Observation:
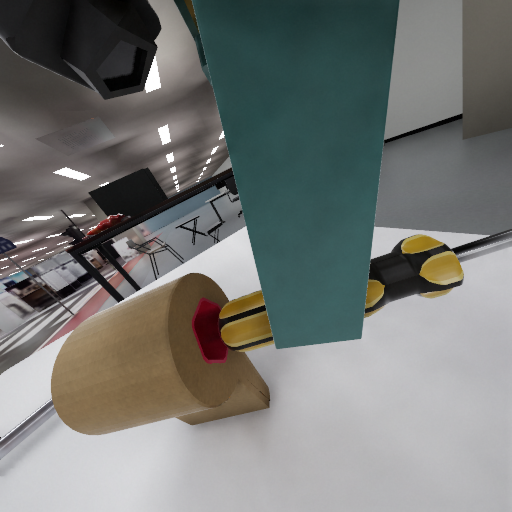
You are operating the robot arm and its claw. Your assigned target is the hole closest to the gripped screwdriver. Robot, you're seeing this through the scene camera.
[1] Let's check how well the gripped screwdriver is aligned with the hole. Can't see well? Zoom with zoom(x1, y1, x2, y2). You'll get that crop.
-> zoom(60, 130, 370, 440)
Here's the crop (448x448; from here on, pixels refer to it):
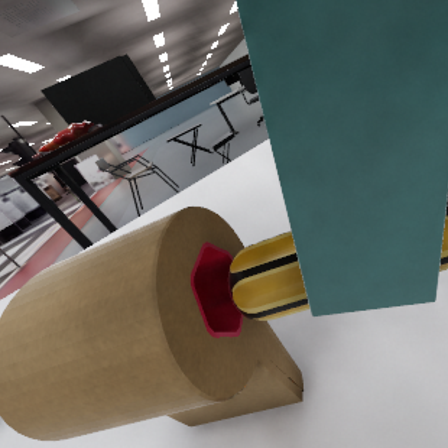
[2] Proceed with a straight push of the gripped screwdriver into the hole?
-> No. Move the gripped screwdriver 1.6 mm toward the top of the picture and 1.4 mm toward the viewer. Then guide it straight in.
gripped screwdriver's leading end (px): (235, 289)
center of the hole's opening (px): (222, 288)
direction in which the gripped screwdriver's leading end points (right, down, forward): [-0.91, 0.36, 0.20]
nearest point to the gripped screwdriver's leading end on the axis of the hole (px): (231, 284)
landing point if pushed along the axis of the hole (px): (225, 293)
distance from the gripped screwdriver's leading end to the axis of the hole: 2.1 mm
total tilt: 1°
